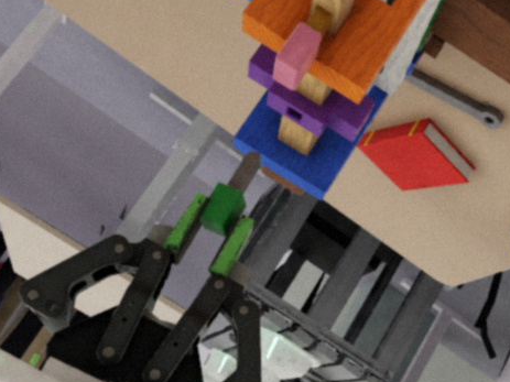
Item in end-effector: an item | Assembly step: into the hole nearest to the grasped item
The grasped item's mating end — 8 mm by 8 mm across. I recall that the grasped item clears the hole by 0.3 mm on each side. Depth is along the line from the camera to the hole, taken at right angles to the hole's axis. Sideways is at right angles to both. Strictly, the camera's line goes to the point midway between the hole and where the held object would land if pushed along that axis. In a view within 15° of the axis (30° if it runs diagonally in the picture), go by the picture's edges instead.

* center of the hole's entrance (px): x=294, y=114
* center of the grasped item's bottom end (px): x=256, y=154
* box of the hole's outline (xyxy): [286, 106, 302, 122]
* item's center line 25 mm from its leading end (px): x=235, y=188
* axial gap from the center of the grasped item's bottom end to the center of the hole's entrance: 32 mm
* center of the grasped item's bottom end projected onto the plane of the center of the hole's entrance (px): x=285, y=111
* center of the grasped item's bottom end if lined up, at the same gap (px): x=265, y=157
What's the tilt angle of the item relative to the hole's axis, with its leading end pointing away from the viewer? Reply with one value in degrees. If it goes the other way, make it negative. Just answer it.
+4
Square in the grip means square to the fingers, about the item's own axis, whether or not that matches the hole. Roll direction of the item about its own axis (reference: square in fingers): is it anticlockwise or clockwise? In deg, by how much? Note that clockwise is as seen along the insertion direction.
Hard to tell from this view: probably between 1 degree anticlockwise and 37 degrees anticlockwise. I'd look again from closer, or from another side.
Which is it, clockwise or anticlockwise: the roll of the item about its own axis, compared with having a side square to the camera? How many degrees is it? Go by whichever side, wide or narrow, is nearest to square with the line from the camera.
Hard to tell from this view: probably between 5 degrees anticlockwise and 41 degrees anticlockwise. I'd look again from closer, or from another side.
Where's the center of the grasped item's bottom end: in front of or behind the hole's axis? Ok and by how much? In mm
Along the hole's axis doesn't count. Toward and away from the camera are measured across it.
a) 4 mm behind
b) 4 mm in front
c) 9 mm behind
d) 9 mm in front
a
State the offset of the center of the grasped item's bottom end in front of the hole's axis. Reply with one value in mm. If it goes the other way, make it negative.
-4
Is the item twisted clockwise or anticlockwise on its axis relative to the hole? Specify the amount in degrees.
Hard to tell from this view: somewhere between 10 degrees clockwise and 25 degrees anticlockwise. A closer look or another angle would help.
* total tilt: 4 degrees
